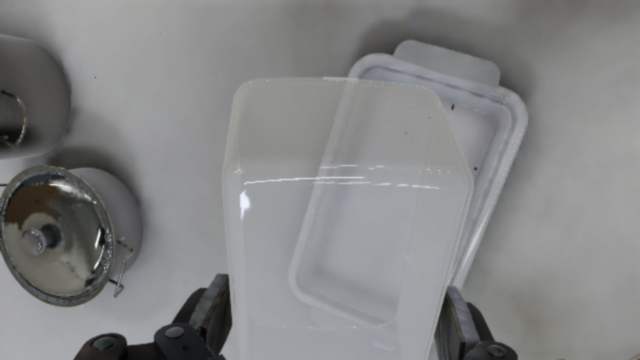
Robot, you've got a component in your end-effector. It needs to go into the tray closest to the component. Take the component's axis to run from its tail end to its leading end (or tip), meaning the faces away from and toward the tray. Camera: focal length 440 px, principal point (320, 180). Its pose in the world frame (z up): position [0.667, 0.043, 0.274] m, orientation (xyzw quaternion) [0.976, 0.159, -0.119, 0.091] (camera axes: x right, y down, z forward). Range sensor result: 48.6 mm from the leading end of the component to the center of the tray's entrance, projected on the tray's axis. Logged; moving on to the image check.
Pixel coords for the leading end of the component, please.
(329, 224)
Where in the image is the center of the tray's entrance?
(396, 206)
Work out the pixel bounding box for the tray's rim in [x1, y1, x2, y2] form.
[289, 55, 525, 348]
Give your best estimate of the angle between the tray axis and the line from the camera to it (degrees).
13°
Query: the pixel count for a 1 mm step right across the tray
1.8
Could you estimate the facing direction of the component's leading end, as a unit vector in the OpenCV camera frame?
[-0.03, -0.52, 0.86]
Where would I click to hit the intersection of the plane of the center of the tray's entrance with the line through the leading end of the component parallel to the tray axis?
(348, 205)
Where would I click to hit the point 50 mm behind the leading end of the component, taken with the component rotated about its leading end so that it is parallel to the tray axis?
(297, 256)
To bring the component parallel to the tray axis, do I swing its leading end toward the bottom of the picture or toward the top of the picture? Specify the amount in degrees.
Down, 23°
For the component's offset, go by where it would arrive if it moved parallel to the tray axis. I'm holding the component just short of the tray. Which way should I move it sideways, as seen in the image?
Right.
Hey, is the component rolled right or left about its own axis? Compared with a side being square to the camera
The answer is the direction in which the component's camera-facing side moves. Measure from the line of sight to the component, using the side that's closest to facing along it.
Right
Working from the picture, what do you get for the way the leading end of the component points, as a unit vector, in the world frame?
[-0.37, 0.29, -0.88]
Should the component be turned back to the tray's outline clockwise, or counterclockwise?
clockwise
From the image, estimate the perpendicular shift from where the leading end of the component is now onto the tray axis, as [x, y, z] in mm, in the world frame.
[26.2, 9.3, 0.0]
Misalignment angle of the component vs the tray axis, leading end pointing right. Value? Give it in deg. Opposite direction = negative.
-15
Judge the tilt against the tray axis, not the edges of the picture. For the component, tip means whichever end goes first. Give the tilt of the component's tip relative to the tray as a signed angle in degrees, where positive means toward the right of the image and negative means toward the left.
-15°
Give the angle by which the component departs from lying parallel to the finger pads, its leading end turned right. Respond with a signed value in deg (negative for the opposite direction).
-4
